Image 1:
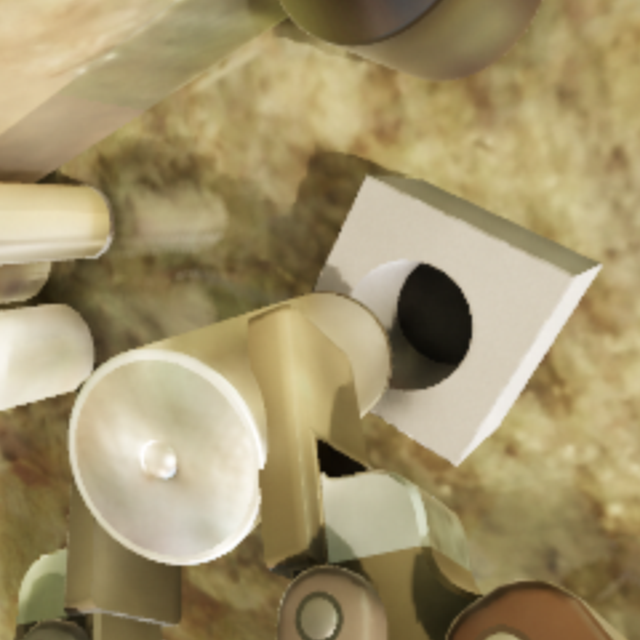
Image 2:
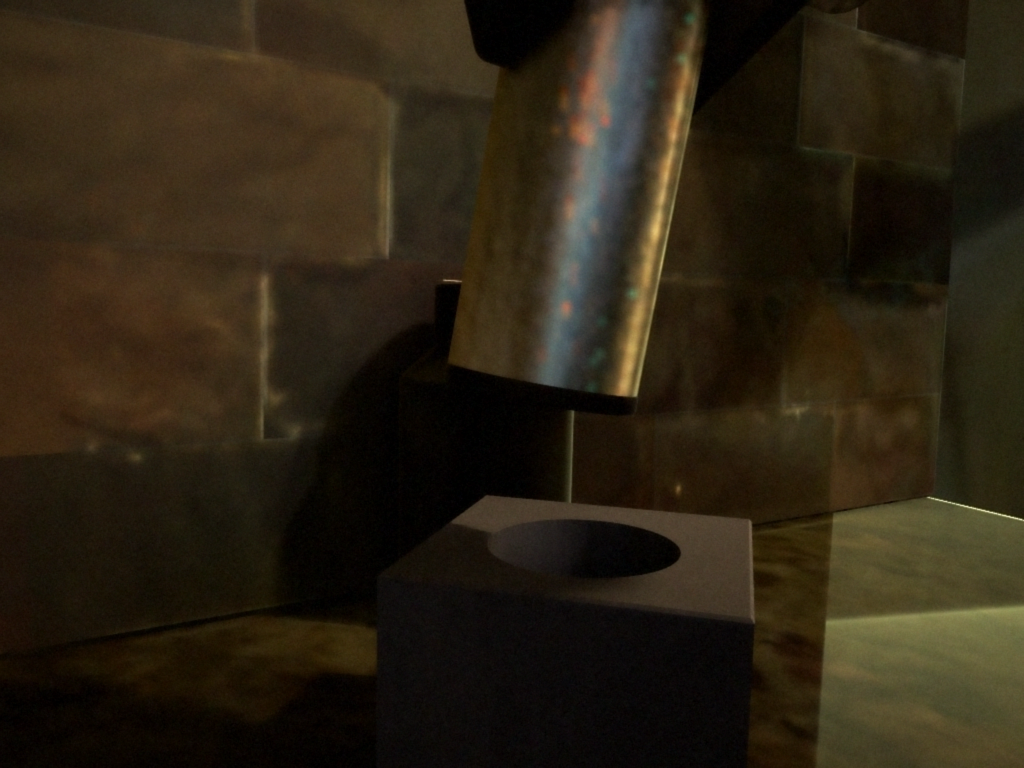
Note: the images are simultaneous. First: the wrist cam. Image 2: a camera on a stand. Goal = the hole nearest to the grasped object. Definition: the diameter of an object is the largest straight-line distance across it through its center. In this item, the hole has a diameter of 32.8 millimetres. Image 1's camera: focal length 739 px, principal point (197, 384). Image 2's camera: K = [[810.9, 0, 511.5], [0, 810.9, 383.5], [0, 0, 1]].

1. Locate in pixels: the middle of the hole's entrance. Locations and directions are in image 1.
(404, 326)
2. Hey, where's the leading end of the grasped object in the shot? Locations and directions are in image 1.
(324, 358)
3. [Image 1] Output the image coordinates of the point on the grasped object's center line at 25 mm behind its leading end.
(289, 379)
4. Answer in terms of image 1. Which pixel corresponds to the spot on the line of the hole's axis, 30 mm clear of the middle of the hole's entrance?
(357, 344)
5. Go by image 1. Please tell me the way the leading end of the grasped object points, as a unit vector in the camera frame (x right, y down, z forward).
[0.44, -0.20, 0.88]
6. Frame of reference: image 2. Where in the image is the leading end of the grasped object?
(539, 396)
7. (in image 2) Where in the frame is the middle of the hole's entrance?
(583, 545)
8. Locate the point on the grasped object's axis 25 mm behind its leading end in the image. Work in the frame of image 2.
(567, 241)
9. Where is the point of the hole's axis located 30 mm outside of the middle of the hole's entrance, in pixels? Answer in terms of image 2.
(588, 370)
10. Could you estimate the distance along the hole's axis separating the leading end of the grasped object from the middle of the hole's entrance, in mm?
26.1
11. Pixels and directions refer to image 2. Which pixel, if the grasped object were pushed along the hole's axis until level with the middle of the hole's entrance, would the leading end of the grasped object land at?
(534, 555)
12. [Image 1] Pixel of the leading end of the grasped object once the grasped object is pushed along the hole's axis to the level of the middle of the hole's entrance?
(368, 342)
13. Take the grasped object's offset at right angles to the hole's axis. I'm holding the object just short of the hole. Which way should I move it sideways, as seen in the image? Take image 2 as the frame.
Right.
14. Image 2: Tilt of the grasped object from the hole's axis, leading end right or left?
Left
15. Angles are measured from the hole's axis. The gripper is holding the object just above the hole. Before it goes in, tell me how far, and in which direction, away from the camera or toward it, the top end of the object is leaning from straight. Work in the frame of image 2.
2 degrees, away from the camera
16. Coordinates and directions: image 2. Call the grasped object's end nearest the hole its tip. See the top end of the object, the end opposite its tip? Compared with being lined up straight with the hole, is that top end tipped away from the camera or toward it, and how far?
Away from the camera, 2 degrees.
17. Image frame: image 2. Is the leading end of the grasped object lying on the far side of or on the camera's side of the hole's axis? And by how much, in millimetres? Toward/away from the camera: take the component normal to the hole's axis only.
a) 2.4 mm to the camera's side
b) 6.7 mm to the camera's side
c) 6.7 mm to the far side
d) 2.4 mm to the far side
b
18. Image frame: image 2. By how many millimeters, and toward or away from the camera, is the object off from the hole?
6.7 mm toward the camera.
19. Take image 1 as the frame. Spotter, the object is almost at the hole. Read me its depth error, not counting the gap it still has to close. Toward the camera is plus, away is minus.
-10.4 mm
